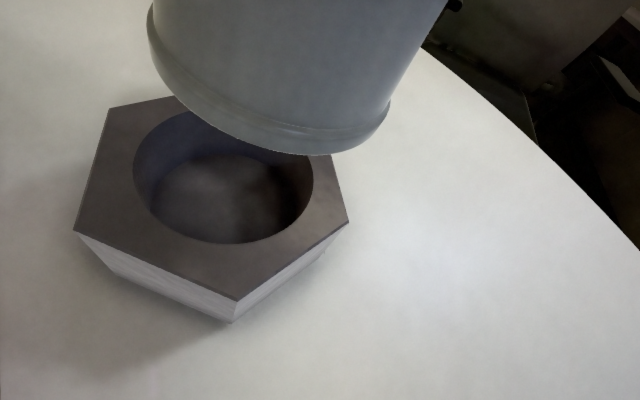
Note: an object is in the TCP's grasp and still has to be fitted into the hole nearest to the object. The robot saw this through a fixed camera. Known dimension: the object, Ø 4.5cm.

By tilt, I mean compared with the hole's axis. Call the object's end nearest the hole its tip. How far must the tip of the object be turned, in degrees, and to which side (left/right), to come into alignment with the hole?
3 degrees, right
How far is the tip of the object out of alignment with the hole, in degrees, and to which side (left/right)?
3 degrees, left
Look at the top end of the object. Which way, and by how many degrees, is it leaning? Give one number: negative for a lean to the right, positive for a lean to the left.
-3°
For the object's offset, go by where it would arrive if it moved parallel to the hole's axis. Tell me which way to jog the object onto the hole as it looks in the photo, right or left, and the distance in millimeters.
Left, 7.8 millimeters
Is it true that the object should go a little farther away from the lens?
Yes
